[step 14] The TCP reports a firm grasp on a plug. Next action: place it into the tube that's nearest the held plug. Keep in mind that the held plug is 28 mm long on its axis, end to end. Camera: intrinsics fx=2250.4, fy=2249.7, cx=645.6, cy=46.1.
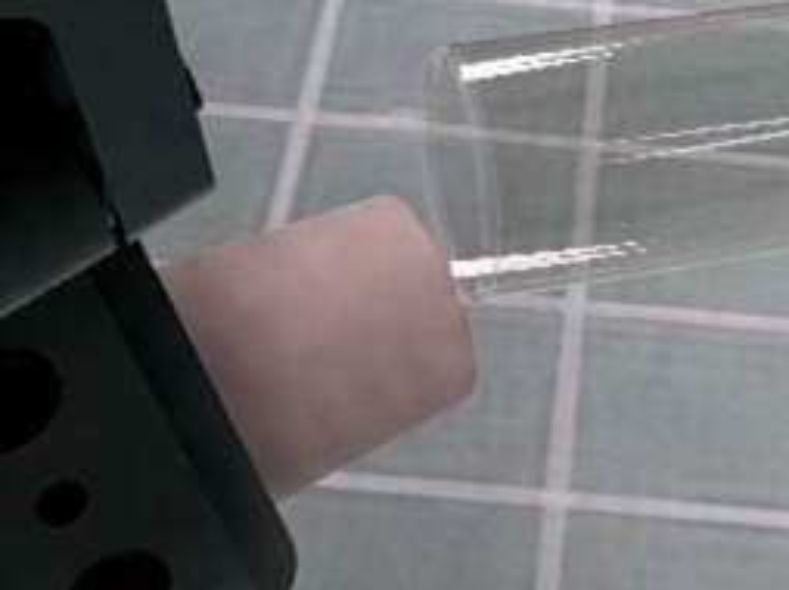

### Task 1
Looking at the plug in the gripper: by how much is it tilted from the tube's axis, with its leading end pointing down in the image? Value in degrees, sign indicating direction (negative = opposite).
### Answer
-13.7
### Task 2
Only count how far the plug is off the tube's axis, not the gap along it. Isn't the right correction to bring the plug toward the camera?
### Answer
No
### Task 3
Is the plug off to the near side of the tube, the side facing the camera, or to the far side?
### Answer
near
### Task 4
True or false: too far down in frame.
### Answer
True
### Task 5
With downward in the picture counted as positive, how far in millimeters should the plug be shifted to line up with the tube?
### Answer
-8.2 mm
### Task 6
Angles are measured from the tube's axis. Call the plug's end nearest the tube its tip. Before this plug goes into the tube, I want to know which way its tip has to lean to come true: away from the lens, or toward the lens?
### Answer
Toward the lens
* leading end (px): (431, 293)
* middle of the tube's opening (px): (448, 175)
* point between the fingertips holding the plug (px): (36, 480)
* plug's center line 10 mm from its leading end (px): (300, 350)
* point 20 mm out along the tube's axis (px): (173, 215)
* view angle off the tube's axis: 77.1°
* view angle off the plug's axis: 76.8°
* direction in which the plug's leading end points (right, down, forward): [0.87, -0.35, 0.35]
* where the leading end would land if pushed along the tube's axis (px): (482, 285)
